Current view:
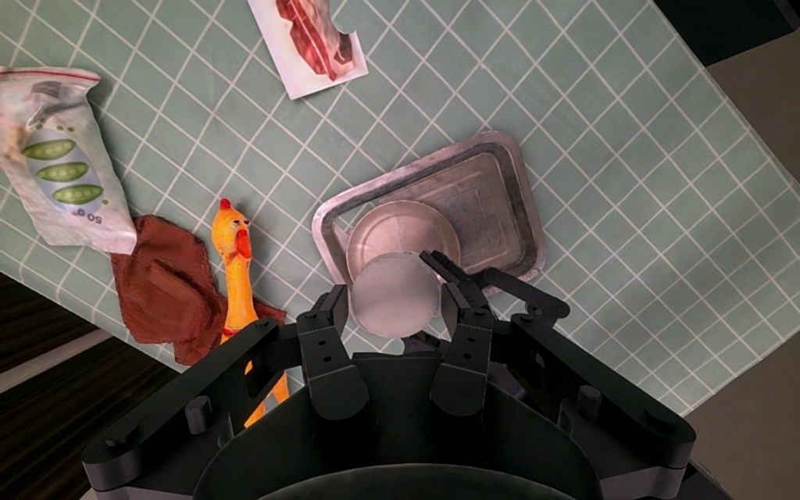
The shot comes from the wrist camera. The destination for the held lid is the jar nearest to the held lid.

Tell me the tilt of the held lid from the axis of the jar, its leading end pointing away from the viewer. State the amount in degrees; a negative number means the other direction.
0
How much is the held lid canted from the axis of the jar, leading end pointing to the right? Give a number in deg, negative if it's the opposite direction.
-1
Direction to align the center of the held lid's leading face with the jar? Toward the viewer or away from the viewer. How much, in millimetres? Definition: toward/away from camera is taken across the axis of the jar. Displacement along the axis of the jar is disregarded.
9.8 mm away
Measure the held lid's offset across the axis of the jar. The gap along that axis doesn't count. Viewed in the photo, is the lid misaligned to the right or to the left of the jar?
Left
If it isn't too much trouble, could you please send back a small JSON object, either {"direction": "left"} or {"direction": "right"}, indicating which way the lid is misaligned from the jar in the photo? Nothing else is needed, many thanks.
{"direction": "left"}
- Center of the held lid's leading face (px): (397, 293)
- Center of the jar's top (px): (408, 296)
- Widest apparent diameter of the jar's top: 63 px
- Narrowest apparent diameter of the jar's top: 58 px
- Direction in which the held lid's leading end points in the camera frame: [-0.03, -0.24, 0.97]
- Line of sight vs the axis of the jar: 25 deg
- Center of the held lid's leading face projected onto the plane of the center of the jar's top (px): (397, 284)
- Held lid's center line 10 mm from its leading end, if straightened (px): (397, 300)
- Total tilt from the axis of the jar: 1 deg
